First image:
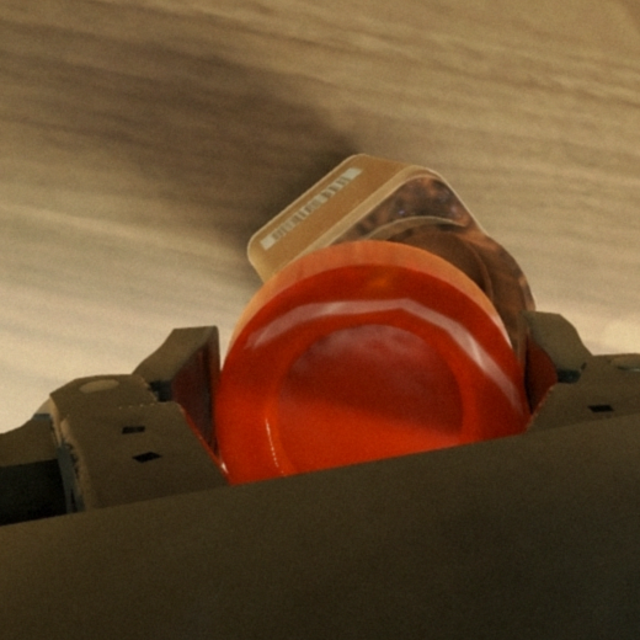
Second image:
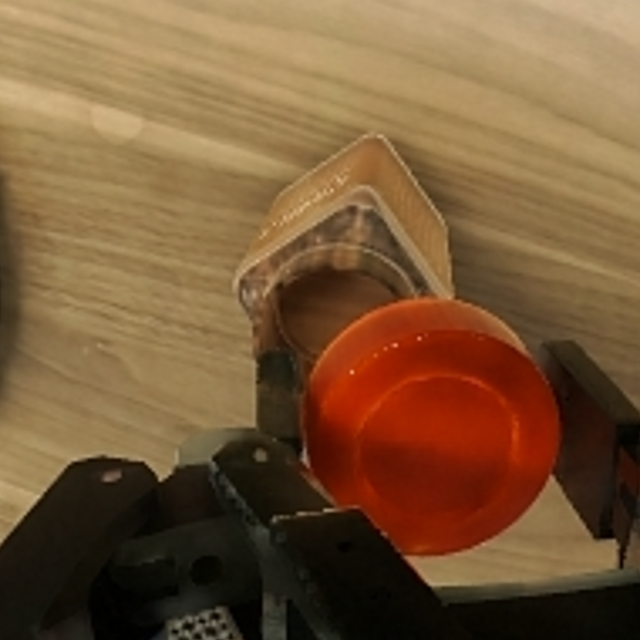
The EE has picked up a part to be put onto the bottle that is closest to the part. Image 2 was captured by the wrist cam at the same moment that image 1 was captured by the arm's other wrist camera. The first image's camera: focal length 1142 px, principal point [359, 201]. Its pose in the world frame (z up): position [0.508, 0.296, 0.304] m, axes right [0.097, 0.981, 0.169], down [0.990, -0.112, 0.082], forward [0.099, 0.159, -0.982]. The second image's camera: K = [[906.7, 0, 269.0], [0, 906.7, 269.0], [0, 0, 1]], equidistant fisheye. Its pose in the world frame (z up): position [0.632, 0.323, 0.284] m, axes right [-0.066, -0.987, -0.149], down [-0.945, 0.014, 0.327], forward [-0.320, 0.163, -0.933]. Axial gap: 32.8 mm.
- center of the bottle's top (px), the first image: [438, 324]
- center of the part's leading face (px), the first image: [369, 383]
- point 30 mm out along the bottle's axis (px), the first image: [483, 359]
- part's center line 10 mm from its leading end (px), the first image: [370, 404]
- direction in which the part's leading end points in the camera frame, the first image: [0.00, -0.15, 0.99]
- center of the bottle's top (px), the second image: [335, 343]
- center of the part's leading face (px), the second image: [422, 412]
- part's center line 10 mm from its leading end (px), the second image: [432, 436]
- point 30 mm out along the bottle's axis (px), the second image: [322, 407]
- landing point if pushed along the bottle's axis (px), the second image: [421, 341]
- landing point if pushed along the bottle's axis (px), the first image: [337, 339]
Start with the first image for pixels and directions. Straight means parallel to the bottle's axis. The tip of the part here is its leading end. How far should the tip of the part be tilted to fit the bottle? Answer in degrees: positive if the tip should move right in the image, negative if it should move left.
-10°
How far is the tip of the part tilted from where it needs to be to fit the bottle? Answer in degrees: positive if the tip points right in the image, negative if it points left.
+10°
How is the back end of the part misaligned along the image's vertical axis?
Tilted down
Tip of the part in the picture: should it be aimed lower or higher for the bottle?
lower
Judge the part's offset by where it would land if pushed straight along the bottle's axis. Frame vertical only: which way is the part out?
Toward the bottom
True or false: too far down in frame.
True
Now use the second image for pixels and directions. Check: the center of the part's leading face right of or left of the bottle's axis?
right
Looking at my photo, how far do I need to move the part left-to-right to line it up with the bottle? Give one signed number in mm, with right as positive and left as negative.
-18.6 mm
